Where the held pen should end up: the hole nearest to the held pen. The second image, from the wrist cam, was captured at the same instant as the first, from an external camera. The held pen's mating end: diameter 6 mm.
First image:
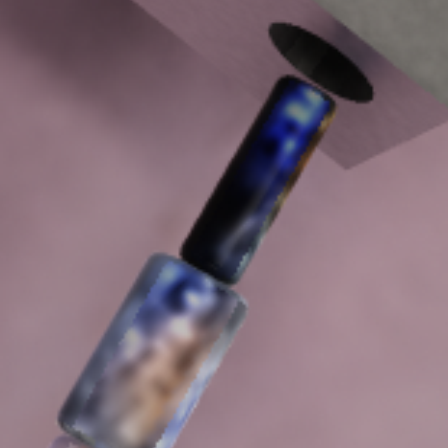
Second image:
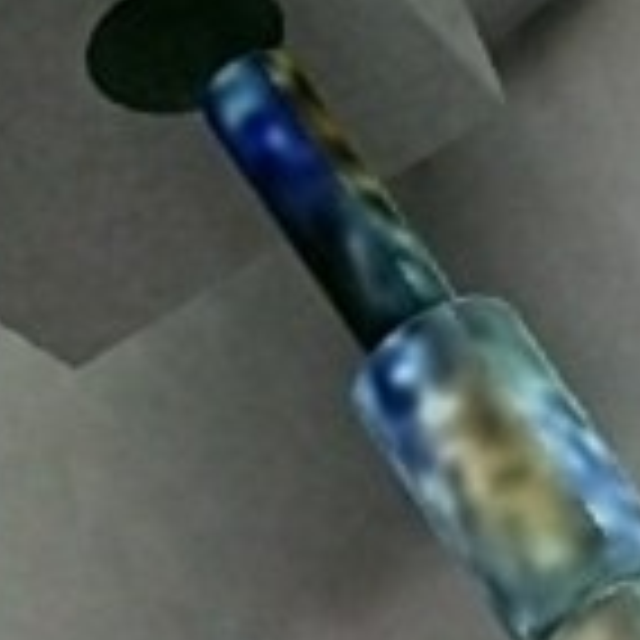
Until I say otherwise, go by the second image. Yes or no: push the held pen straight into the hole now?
No. Tilt the held pen's back end 12° to the left and 9° nearer to the camera, pivoting on its leading end. Move the held pen 2.1 mm to the left and 2.6 mm nearer to the camera. Then push it straight in.
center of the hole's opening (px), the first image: (321, 62)
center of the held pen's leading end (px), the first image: (312, 86)
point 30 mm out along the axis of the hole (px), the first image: (128, 327)
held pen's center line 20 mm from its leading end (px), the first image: (199, 283)
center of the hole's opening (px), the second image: (186, 45)
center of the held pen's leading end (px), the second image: (241, 78)
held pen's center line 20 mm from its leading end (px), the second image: (433, 359)
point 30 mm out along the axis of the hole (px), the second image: (358, 487)
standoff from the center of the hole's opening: 1.1 mm
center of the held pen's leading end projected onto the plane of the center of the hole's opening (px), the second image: (235, 62)
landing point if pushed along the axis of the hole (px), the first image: (319, 76)
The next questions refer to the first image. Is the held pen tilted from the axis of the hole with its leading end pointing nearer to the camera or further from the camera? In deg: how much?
14° nearer
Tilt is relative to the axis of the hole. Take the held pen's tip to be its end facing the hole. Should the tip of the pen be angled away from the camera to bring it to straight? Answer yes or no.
yes
